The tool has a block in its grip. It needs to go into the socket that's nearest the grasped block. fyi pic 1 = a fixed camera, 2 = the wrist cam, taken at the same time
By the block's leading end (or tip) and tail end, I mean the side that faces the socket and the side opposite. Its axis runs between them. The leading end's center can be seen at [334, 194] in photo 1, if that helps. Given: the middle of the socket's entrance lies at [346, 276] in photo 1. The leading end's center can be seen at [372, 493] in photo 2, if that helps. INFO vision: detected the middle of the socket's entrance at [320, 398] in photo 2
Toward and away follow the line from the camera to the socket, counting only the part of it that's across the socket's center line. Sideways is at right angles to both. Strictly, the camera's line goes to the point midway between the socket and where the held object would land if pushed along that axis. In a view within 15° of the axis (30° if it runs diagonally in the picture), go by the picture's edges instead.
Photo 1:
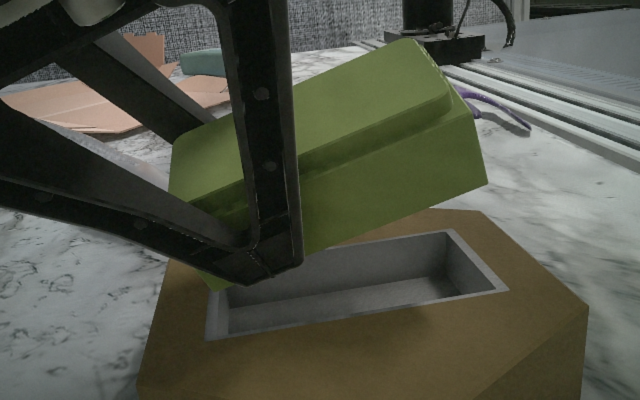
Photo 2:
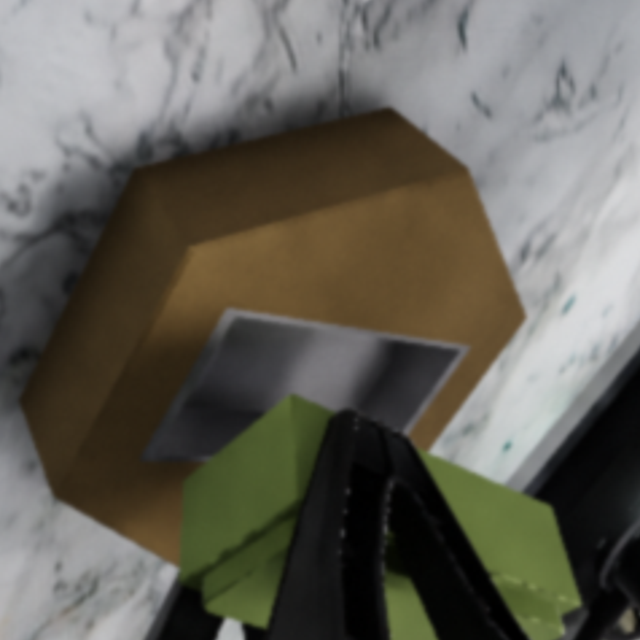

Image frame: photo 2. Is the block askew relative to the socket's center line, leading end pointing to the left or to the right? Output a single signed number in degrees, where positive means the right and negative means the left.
+25

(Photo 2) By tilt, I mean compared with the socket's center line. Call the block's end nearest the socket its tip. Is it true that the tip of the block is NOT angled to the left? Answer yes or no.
yes

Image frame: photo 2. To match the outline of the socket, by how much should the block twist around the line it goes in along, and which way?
Anticlockwise, 4°.

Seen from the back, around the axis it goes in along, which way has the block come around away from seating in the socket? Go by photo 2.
Clockwise
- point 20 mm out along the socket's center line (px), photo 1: [339, 203]
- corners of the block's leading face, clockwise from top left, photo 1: [213, 202], [439, 108], [489, 184], [213, 294]
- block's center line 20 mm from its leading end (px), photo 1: [301, 129]
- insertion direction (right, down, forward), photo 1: [0.10, 0.93, 0.36]
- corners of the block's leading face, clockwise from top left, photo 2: [182, 480], [291, 391], [552, 505], [434, 569]
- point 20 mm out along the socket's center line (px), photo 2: [374, 472]
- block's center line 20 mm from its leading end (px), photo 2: [388, 602]
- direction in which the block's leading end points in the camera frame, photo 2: [-0.03, -0.68, 0.74]
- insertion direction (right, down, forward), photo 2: [-0.45, -0.55, 0.71]
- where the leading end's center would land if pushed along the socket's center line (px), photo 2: [310, 405]
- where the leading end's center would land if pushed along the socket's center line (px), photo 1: [342, 281]

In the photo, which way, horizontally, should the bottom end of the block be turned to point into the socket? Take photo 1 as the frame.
Left
